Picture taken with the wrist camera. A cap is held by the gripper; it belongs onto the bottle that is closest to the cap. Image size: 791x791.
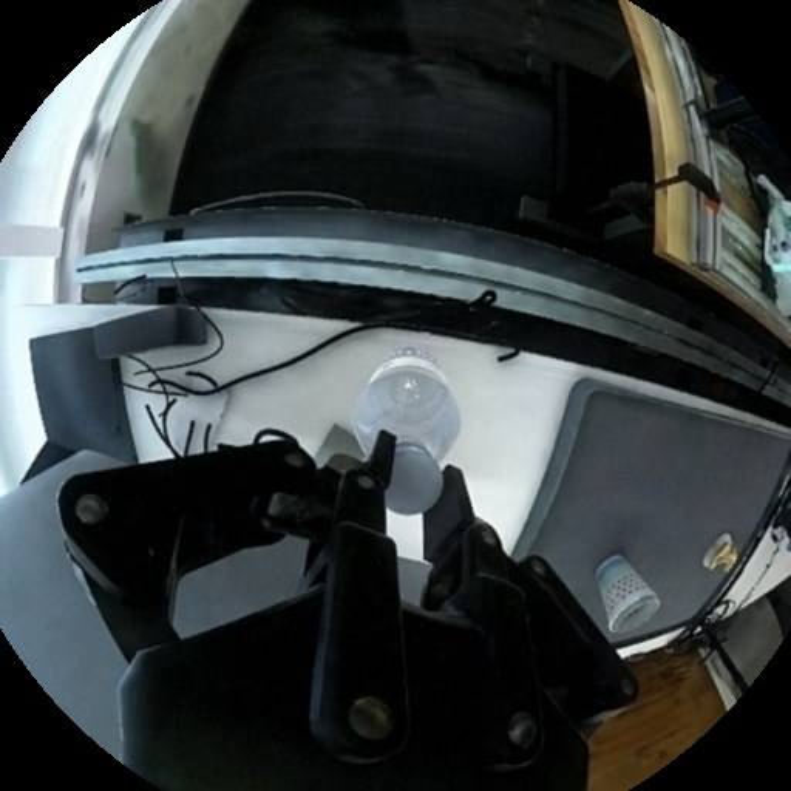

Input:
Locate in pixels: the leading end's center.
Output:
[404, 474]

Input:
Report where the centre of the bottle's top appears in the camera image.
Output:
[405, 446]

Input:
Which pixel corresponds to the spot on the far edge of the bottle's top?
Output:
[404, 466]

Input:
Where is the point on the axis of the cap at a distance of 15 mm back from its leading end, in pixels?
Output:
[409, 483]

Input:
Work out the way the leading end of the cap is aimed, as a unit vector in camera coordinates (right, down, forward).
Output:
[-0.10, 0.01, 0.99]

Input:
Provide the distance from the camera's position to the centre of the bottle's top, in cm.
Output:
16.2 cm

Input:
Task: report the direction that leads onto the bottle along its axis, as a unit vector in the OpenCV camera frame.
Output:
[0.06, -0.27, 0.96]

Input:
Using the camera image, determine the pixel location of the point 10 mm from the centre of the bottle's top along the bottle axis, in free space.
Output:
[405, 455]

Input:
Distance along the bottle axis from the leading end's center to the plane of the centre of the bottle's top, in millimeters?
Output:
31.6 mm

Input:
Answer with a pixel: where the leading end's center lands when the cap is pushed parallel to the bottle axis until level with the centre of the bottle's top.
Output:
[406, 443]

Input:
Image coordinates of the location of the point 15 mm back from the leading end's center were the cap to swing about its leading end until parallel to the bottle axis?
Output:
[403, 493]

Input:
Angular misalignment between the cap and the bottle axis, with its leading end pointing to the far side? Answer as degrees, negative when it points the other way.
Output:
17

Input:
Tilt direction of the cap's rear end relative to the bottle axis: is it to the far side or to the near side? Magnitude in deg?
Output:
near side, 17 degrees
